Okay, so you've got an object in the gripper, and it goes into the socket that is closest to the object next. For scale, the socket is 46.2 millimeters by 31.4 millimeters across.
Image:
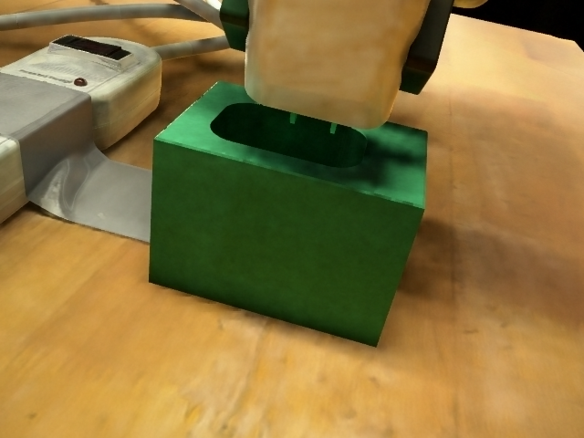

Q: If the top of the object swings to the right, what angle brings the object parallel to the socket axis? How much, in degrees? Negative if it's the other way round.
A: 1
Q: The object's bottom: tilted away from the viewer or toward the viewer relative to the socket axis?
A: Away
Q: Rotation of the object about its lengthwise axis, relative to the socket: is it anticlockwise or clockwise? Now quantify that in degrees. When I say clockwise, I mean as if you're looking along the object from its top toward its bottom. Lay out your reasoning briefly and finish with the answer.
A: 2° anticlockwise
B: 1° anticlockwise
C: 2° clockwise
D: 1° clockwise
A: Across its bottom, its midline runs from x=291, y=118 to x=335, y=129
Matched to the socket, that would run from x=291, y=117 to x=335, y=130
So it's rolled about 2° anticlockwise
Answer: A
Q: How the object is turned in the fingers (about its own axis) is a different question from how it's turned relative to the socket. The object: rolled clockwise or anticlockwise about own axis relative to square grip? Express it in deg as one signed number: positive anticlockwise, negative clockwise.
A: 1
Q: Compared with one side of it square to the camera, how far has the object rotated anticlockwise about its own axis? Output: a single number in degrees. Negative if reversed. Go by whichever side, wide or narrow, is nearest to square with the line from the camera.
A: -4
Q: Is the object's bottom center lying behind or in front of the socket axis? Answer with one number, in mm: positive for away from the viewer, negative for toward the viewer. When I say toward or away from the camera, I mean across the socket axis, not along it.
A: 5.8
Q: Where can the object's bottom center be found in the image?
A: x=313, y=123
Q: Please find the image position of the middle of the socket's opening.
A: x=290, y=132
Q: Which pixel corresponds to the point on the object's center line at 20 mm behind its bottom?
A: x=322, y=74
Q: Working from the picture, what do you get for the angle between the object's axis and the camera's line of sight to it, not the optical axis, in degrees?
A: 44
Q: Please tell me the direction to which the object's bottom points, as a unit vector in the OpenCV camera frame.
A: [-0.10, 0.55, 0.83]
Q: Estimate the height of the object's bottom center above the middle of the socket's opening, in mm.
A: 1.7
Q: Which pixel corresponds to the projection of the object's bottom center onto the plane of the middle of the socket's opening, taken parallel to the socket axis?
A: x=312, y=129
